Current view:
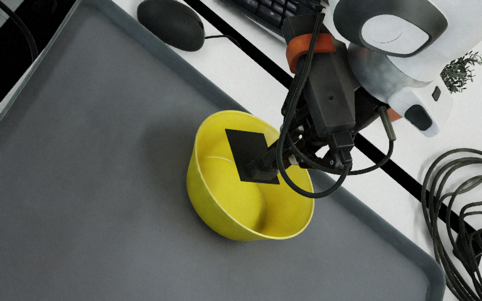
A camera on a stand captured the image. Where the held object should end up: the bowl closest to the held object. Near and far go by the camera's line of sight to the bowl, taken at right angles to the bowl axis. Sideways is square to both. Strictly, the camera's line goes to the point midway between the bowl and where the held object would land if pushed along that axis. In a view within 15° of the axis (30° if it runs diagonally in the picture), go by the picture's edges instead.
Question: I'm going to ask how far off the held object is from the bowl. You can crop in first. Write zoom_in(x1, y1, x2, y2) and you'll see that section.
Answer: zoom_in(120, 50, 360, 290)
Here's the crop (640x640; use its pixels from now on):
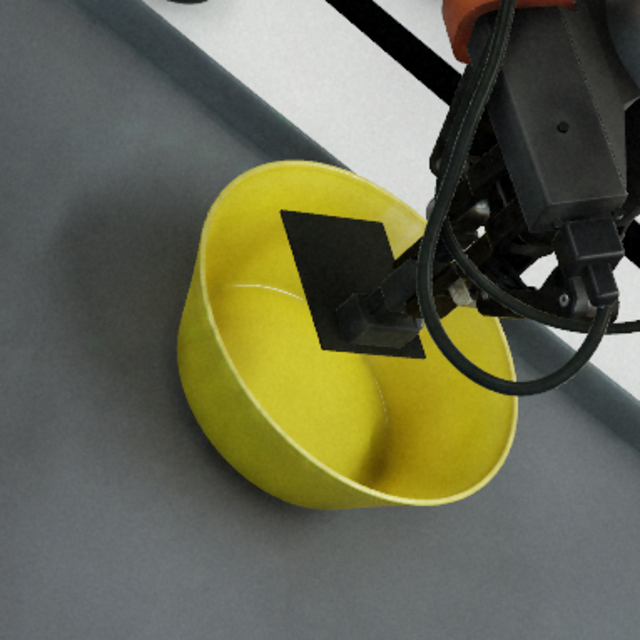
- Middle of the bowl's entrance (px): (363, 327)
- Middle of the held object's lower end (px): (351, 285)
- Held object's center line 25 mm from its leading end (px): (385, 257)
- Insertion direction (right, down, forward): [-0.59, 0.50, 0.64]
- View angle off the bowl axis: 50 degrees
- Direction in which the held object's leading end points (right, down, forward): [-0.59, 0.50, 0.63]
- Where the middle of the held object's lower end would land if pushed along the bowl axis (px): (339, 295)
